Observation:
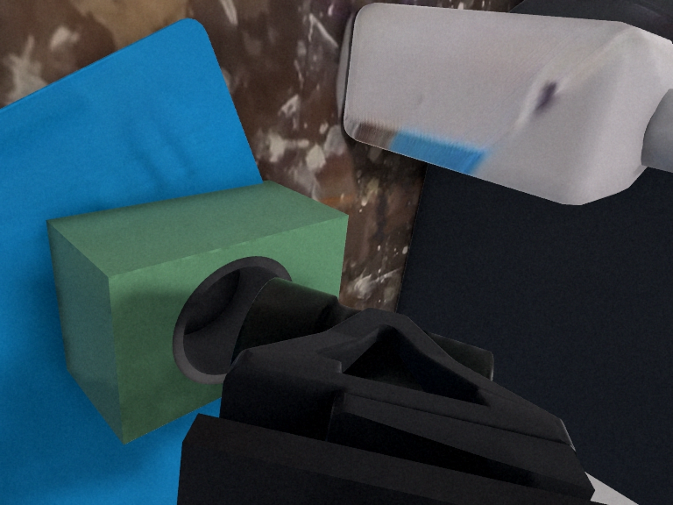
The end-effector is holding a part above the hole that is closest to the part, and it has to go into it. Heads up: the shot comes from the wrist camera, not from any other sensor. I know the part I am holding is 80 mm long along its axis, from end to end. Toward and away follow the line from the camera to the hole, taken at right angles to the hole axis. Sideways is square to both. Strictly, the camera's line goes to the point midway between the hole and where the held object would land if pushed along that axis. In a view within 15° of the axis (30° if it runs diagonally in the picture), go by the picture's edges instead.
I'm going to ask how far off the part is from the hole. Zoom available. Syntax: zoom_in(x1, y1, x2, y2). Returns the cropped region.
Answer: zoom_in(60, 115, 450, 505)
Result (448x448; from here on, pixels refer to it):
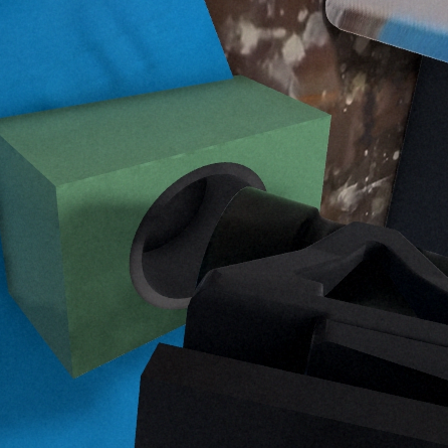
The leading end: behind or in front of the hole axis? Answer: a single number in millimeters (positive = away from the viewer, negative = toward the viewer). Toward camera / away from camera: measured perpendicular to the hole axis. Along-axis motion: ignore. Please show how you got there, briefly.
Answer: Leading end at [226, 251], hole at [205, 237]
Gap along the axis ≈ 14.2 mm
Pushed straight in, it lands at [200, 231]
Its miss has a component of 7.8 px toward the viewer
Scale that way ≈ 2.08 px/mm
Offset = 7.8 / 2.08 = 3.8 mm
=> -3.8
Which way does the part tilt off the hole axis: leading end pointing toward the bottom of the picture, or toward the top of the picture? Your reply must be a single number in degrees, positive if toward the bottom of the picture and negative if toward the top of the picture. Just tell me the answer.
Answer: 17
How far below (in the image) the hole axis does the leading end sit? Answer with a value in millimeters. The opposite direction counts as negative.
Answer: -0.4
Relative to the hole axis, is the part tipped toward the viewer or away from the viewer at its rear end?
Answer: Away
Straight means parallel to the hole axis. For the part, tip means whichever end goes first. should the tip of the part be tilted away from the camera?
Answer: yes
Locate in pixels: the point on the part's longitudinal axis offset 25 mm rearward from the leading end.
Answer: [300, 277]
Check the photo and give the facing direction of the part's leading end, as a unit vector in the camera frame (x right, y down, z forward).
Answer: [-0.94, -0.29, 0.17]
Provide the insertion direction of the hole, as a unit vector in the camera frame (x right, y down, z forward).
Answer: [-0.70, -0.36, 0.61]
